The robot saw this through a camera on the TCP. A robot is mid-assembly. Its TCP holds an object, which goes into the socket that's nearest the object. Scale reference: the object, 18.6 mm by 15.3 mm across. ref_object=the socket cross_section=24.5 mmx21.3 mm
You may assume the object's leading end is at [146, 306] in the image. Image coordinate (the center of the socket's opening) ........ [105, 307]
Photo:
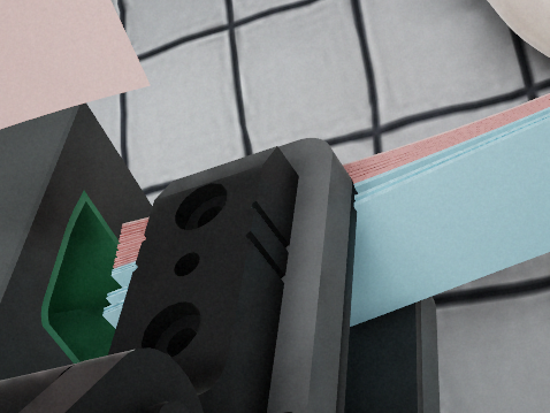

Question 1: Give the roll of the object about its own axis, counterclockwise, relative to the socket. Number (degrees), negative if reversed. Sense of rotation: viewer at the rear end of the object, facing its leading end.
0
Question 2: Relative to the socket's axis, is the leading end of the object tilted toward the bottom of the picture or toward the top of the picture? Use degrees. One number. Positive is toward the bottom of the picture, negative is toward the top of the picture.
8
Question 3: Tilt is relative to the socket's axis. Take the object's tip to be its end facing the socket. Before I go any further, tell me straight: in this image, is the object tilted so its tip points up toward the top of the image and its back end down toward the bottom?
No
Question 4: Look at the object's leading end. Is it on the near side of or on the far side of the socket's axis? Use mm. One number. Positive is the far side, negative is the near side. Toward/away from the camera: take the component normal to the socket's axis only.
-3
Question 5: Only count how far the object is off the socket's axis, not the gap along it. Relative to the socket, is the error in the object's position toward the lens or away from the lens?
Toward the lens
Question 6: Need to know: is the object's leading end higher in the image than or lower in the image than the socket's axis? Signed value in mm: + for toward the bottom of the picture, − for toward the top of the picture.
1
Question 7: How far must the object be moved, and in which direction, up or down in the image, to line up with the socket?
1 mm up
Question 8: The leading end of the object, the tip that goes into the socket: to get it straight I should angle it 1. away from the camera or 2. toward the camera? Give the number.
2
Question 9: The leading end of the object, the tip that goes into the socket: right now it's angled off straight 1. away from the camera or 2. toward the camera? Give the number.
1
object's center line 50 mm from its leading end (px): [504, 187]
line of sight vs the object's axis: 60°
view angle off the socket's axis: 60°
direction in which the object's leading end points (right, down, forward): [-0.84, 0.35, 0.41]
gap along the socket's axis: 8 mm
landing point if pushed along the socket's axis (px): [97, 314]
